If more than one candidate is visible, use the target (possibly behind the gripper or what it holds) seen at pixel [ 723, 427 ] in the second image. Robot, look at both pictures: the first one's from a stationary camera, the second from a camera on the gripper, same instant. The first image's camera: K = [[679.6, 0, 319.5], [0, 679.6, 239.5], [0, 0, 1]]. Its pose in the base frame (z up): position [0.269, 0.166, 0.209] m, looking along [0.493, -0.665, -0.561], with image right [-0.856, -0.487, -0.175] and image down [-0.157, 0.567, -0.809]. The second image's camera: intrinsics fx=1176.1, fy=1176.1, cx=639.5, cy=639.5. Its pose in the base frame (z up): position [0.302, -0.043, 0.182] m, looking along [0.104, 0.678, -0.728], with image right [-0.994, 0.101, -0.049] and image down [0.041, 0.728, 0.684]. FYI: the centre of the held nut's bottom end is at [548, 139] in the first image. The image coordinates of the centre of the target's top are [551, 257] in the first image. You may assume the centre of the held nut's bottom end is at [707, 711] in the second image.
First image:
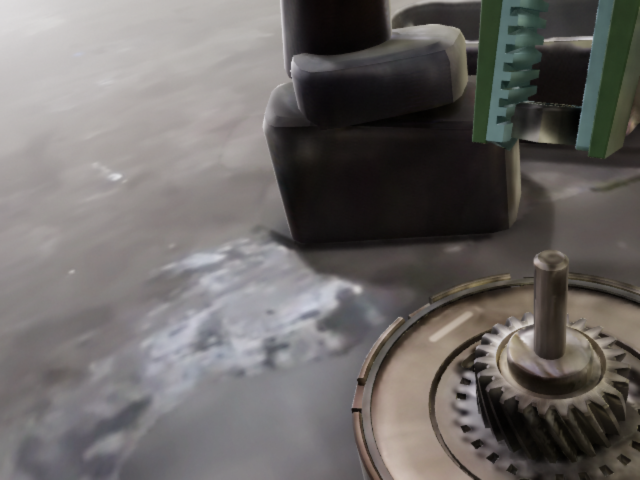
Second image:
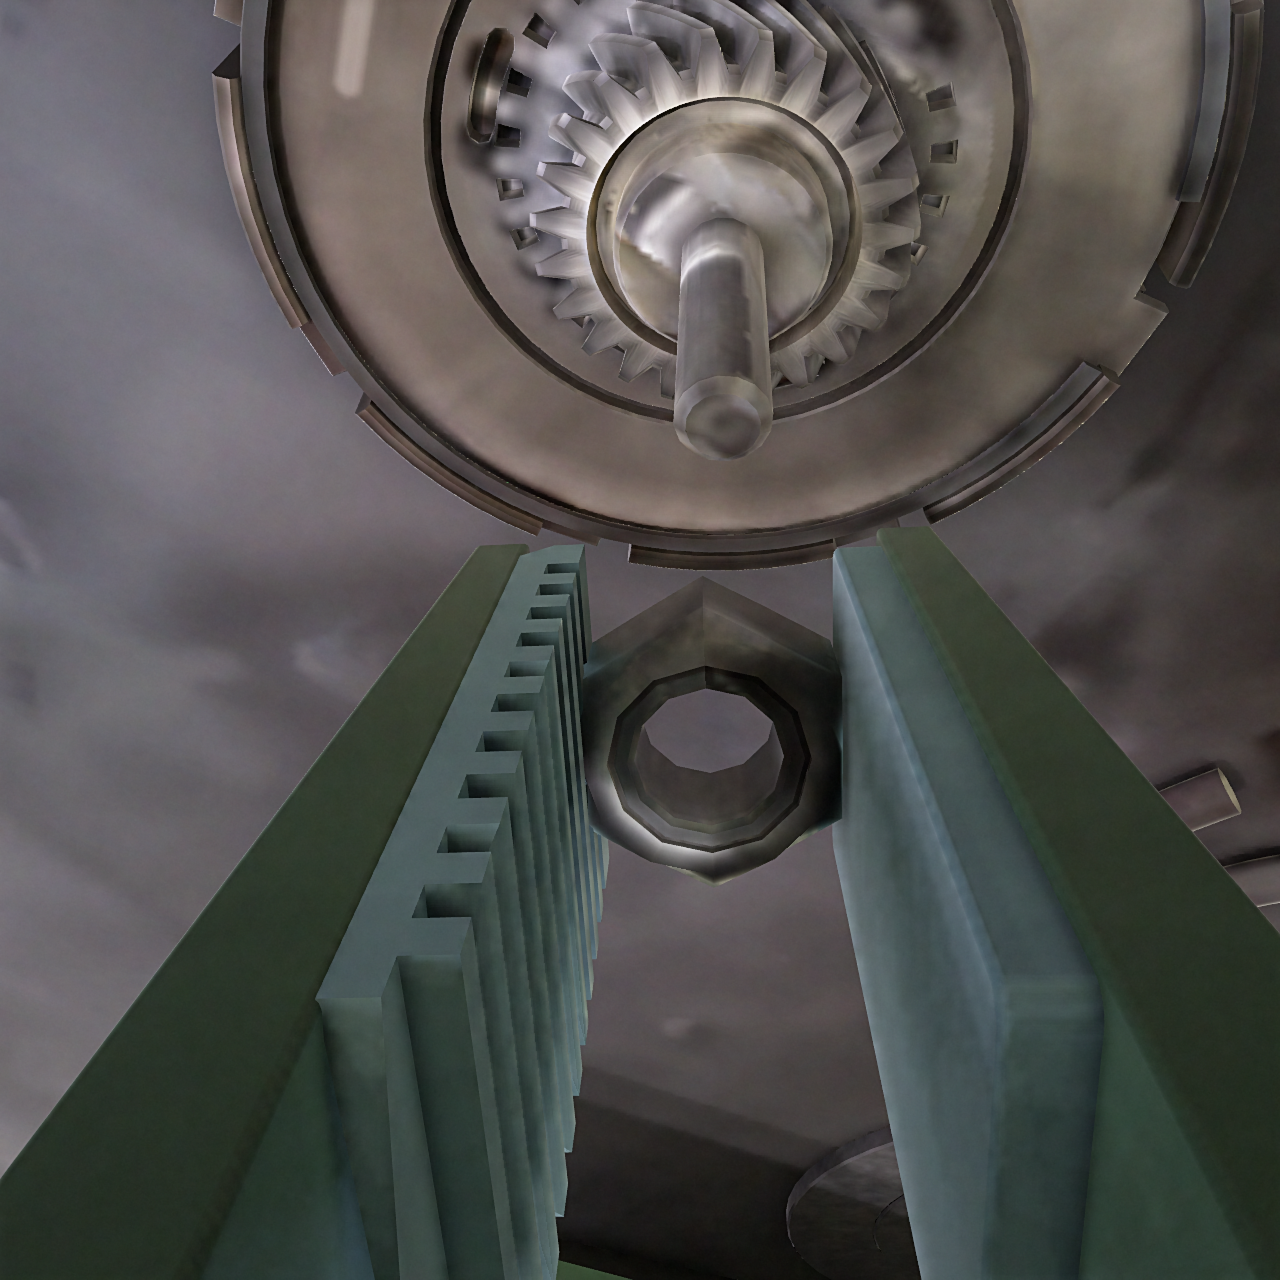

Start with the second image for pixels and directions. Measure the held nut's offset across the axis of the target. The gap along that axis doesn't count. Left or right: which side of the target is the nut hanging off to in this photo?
left
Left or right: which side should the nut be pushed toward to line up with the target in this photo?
right
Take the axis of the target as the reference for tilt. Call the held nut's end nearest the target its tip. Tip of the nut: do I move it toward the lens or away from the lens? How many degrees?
Toward the lens, 24°
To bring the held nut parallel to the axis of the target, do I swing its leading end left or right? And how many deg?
Right, 1°
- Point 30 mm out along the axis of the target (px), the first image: [553, 160]
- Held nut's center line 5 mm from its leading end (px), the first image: [551, 119]
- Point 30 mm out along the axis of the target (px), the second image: [724, 655]
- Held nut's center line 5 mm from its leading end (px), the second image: [708, 740]
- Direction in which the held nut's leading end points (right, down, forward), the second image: [0.05, -0.32, 0.95]
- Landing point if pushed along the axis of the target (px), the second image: [710, 427]
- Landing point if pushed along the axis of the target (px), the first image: [546, 256]
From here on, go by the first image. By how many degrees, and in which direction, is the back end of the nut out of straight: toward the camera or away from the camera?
23°, away from the camera
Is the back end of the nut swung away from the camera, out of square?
Yes
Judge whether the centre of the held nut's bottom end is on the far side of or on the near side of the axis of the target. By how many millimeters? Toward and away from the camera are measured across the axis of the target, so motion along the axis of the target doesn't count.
0 mm
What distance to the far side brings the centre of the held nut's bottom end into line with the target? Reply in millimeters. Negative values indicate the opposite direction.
0
